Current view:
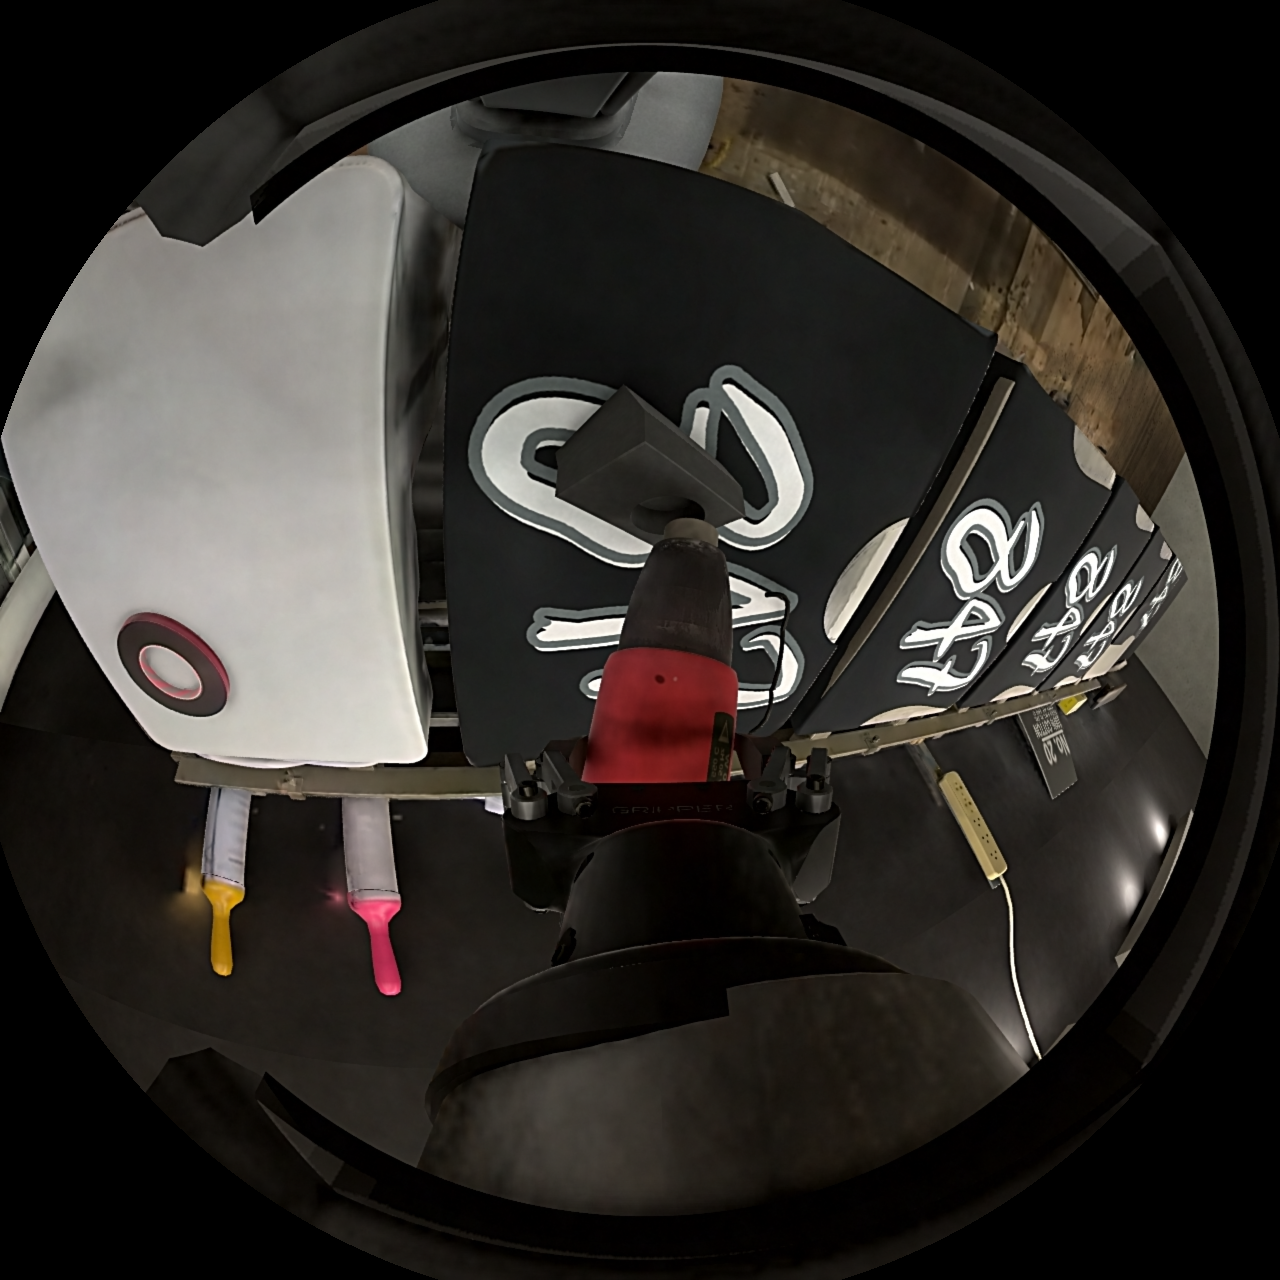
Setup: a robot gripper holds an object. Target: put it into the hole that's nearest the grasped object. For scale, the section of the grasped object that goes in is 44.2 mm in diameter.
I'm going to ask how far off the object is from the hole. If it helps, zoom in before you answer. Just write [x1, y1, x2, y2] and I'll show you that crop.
[510, 430, 890, 810]
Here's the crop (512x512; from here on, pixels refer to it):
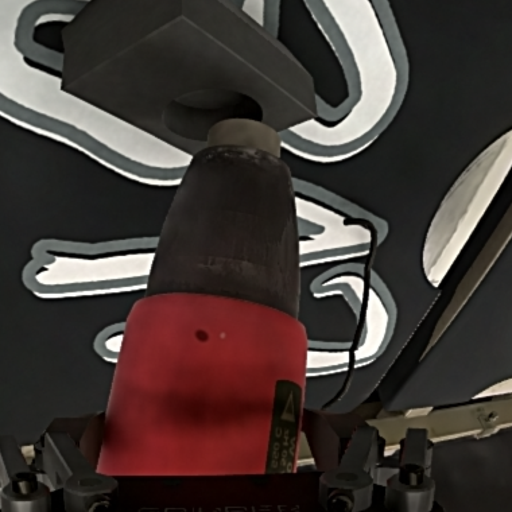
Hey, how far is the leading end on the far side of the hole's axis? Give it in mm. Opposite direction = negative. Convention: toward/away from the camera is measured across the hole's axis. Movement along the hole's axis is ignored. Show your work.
Leading end at (244,137), hole at (212,116)
Gap along the axis ≈ 16.7 mm
Pushed straight in, it lands at (242,105)
Its miss has a component of 10.5 px toward the camera
Scale that way ≈ 1.16 px/mm
Offset = 10.5 / 1.16 = 9.1 mm
So: -9.1
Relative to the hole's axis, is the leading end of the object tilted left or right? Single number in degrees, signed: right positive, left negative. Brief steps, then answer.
Leading end at (244,137)
50 mm back along its center line: (230,243)
If it were straight, that would be at (250,244)
The difference has a component of 20.4 px left
At about 2.46 px/mm, that's 20.4 / 2.46 = 8.3 mm
Its tail end leans asin(8.3 / 50) = 10° that way, so its leading end points right
So: 10
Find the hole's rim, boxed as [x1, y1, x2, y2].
[162, 88, 262, 141]
